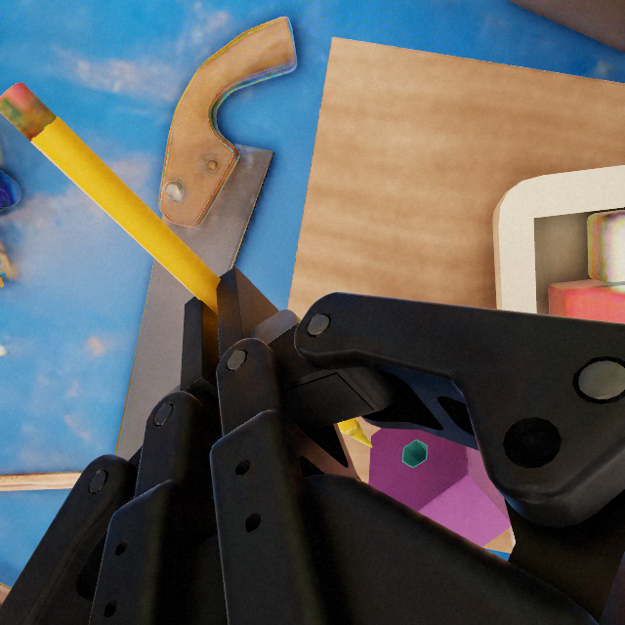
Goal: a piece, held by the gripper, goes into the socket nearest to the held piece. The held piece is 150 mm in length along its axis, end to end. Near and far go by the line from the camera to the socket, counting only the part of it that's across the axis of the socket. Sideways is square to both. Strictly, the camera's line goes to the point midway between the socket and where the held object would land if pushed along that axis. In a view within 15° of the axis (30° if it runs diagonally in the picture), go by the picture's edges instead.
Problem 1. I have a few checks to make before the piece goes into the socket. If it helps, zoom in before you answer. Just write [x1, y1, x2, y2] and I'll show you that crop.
[320, 400, 450, 530]
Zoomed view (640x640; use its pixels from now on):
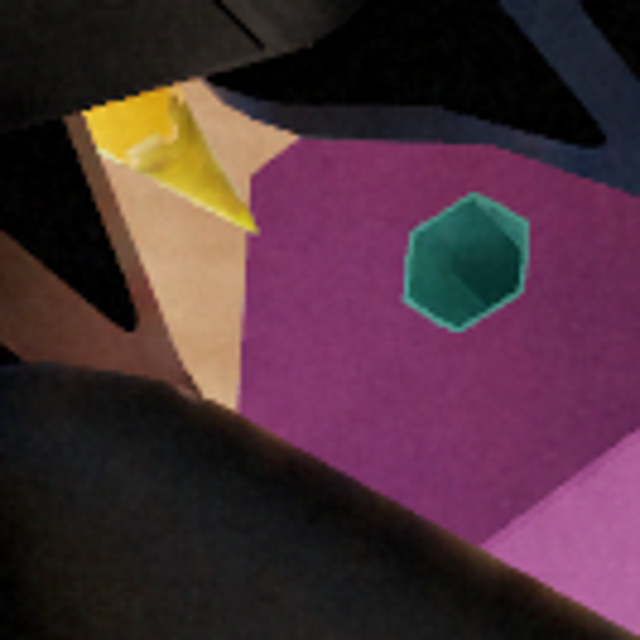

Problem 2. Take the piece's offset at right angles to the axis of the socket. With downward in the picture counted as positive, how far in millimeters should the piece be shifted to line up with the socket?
-9.4 mm

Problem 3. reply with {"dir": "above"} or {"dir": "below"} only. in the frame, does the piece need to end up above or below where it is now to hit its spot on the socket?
{"dir": "above"}
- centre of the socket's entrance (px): (465, 261)
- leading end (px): (255, 230)

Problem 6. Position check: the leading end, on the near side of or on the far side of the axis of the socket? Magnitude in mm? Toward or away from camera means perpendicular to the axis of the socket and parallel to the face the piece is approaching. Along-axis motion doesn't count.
3.6 mm to the far side

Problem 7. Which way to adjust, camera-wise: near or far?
Near.
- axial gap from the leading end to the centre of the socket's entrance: 15.8 mm
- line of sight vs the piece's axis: 42°
